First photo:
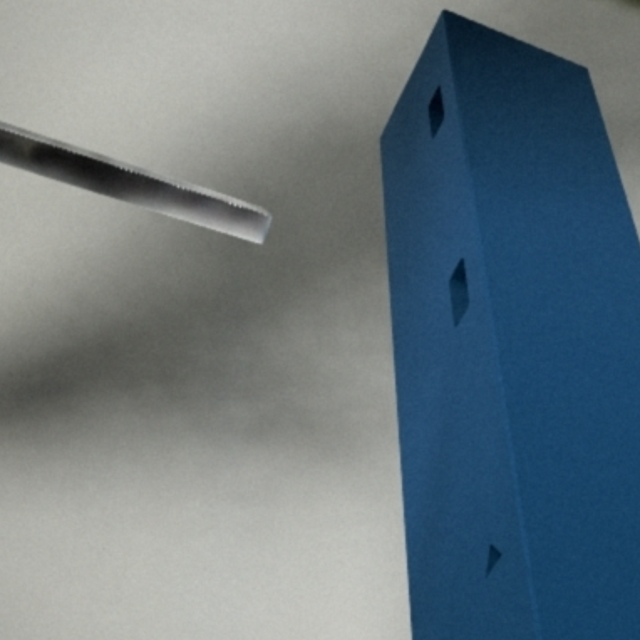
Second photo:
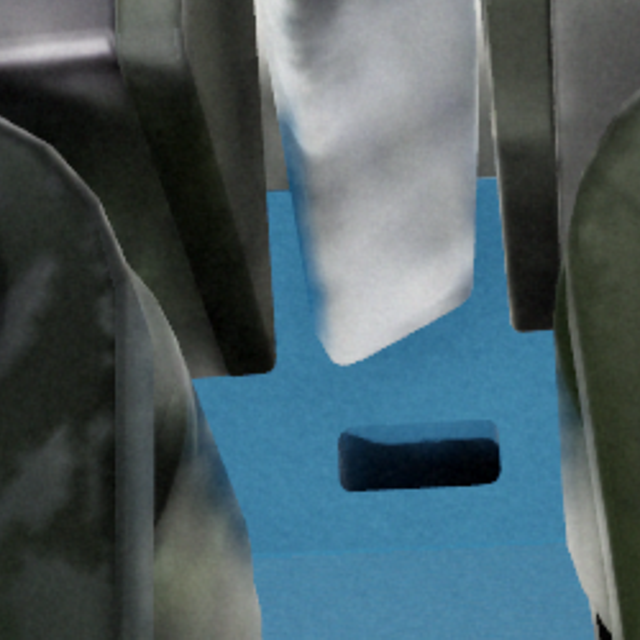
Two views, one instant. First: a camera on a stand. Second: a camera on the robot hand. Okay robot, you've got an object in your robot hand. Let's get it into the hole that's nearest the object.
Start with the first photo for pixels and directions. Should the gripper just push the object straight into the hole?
Not yet. Turn the object 27.1° clockwise, as seen from its rear end. Then slide it straight in.
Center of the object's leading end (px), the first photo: (266, 226)
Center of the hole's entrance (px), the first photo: (458, 292)
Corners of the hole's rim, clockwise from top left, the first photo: (463, 254), (469, 304), (454, 331), (448, 280)
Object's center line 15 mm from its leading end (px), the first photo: (152, 189)
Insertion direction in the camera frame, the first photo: [0.87, 0.29, 0.41]
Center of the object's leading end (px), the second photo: (393, 312)
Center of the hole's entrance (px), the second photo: (419, 455)
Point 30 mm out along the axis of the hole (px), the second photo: (392, 294)
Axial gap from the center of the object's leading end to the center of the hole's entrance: 28 mm
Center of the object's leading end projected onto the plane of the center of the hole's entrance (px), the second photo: (418, 460)
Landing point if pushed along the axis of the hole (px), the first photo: (460, 290)
